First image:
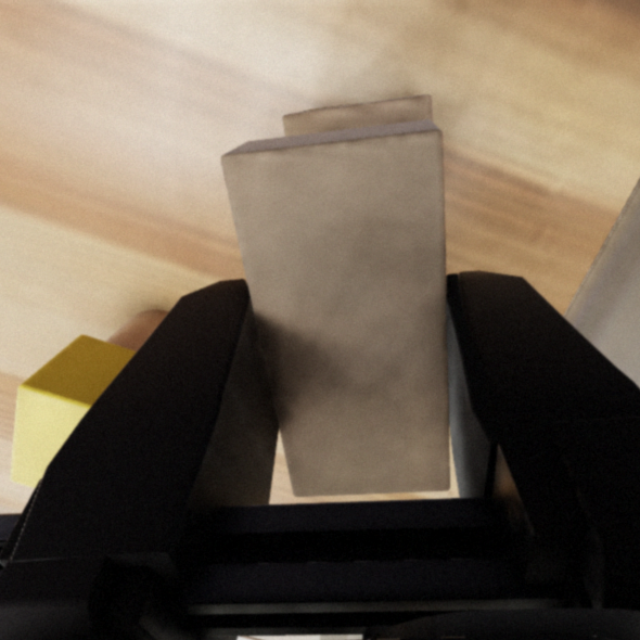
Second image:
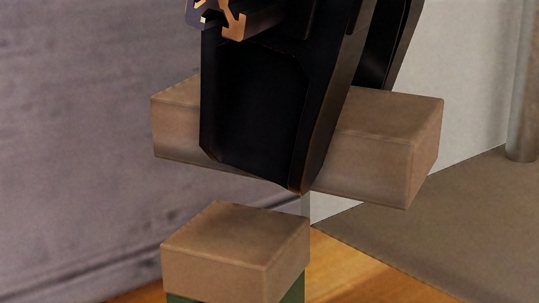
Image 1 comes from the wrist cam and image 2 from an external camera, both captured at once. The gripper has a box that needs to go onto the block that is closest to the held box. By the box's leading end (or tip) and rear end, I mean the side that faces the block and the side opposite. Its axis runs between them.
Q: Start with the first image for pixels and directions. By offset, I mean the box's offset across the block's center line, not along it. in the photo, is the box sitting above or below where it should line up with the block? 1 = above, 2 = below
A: 2
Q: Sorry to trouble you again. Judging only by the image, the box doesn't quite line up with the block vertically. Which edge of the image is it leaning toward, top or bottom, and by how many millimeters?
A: Bottom, 18.0 mm
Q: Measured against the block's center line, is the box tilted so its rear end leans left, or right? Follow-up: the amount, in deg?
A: left, 1°
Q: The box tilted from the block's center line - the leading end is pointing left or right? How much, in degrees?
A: right, 1°
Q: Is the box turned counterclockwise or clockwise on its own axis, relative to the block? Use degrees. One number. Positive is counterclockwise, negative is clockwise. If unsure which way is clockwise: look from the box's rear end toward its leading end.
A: -1
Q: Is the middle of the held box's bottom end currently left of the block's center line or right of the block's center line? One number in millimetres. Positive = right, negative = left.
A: -0.9
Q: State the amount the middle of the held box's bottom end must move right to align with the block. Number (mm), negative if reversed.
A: +0.9
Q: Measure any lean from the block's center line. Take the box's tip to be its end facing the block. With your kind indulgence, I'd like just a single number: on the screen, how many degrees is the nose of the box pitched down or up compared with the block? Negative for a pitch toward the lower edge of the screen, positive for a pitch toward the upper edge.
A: +3°
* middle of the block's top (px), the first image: (364, 184)
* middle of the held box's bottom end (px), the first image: (356, 310)
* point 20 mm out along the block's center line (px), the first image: (363, 202)
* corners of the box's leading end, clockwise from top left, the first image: (244, 141), (432, 118), (442, 438), (303, 445)
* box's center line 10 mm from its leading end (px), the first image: (354, 335)
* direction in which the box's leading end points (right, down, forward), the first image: [0.07, -0.48, 0.88]
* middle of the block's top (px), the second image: (237, 229)
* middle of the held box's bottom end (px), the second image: (295, 158)
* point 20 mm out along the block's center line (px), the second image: (234, 158)
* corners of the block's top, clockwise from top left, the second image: (156, 244), (215, 198), (312, 216), (265, 269)
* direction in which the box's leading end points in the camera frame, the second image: [0.00, 0.92, 0.40]
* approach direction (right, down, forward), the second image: [0.02, 0.93, 0.35]
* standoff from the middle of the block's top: 23.6 mm
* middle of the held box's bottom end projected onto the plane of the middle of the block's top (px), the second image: (295, 248)
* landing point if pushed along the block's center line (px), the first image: (358, 269)
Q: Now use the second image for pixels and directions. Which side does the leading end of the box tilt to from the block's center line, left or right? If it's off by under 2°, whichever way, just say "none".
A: none
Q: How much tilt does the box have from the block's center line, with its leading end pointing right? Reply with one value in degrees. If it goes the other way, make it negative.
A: -1
